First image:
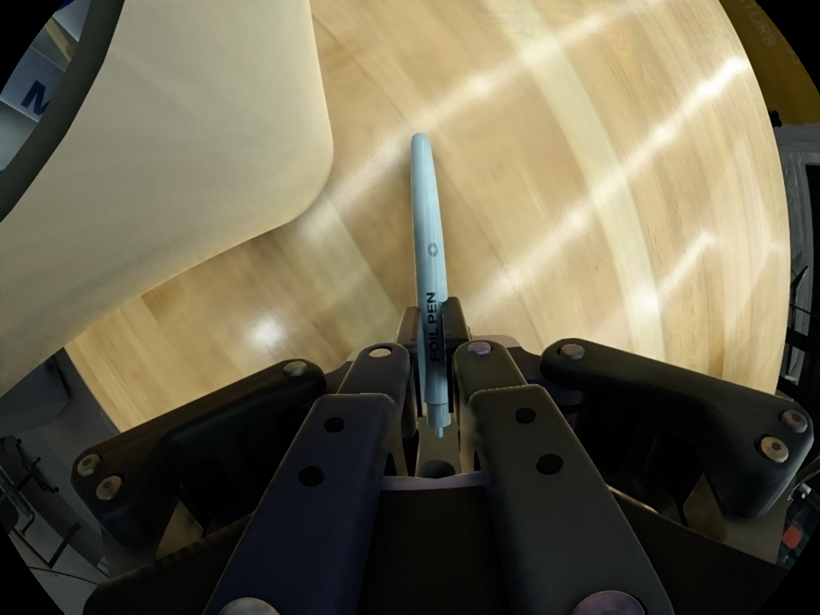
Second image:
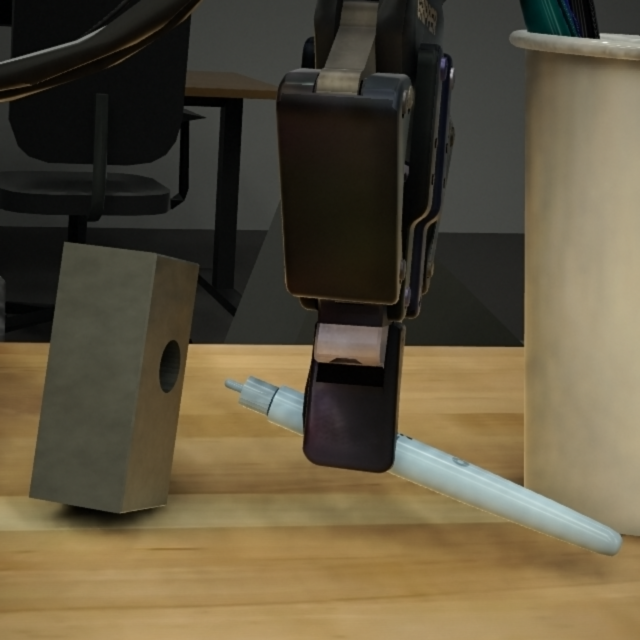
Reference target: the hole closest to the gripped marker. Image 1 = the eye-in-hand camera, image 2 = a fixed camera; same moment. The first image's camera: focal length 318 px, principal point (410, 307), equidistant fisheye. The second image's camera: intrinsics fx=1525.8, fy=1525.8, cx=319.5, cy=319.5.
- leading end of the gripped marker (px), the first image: (439, 437)
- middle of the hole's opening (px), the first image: (436, 472)
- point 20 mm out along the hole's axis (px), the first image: (440, 432)
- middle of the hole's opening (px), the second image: (170, 366)
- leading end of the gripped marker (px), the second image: (224, 381)
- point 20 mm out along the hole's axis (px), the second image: (239, 376)
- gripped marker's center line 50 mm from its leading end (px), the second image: (398, 454)
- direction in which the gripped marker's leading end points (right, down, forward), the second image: [-0.91, -0.37, 0.17]
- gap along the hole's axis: 16.1 mm
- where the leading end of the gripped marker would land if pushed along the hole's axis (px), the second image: (169, 373)
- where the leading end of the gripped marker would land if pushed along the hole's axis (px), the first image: (437, 468)
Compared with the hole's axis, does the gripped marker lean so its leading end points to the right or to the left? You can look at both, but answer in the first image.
right
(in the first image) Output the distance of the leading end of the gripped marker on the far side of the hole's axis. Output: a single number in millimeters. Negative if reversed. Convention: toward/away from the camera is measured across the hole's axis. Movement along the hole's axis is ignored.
2.0
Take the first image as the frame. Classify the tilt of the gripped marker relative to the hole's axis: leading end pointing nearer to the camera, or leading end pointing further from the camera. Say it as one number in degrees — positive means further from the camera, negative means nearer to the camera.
-15
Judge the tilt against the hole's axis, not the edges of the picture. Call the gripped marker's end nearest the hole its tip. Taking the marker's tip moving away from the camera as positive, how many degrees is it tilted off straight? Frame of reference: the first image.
-15°
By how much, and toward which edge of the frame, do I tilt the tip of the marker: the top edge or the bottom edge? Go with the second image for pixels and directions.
14° toward the bottom edge
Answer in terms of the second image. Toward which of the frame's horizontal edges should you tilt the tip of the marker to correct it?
Toward the bottom edge
